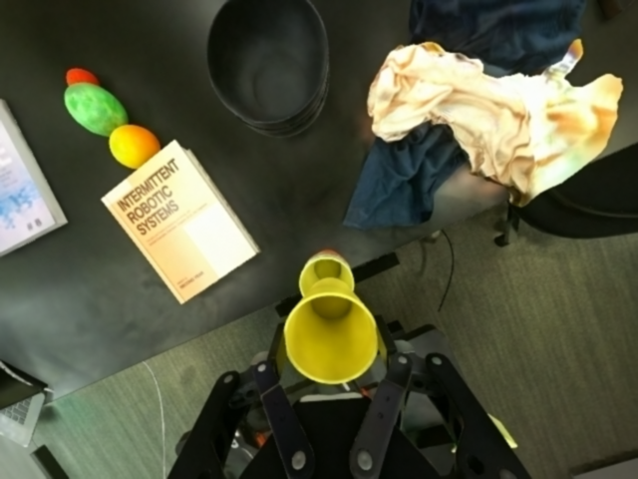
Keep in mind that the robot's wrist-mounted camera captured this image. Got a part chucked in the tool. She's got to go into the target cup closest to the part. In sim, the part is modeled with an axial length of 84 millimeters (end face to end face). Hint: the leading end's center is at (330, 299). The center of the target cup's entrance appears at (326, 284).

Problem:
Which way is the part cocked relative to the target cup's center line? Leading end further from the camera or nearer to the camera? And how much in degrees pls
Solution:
Further, 2.2°
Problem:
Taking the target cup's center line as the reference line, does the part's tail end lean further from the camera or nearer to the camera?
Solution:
Nearer
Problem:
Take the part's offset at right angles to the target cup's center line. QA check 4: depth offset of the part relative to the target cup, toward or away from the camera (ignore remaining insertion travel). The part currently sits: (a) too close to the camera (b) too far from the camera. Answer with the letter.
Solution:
b
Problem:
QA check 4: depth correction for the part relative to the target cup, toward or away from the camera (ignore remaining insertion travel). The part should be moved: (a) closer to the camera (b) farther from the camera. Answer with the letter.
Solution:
a
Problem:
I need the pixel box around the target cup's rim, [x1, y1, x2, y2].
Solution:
[300, 259, 352, 308]
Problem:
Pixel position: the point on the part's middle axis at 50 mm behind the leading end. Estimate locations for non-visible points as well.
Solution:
(330, 319)
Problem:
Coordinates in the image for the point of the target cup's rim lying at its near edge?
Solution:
(327, 258)
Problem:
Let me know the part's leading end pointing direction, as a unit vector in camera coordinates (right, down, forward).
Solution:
[0.06, -0.09, 0.99]
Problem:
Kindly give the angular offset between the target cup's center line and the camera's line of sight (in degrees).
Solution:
20.2°
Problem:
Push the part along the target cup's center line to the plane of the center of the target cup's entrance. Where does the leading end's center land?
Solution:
(330, 288)
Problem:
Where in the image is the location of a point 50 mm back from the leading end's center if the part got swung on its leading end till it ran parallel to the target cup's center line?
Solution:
(330, 320)
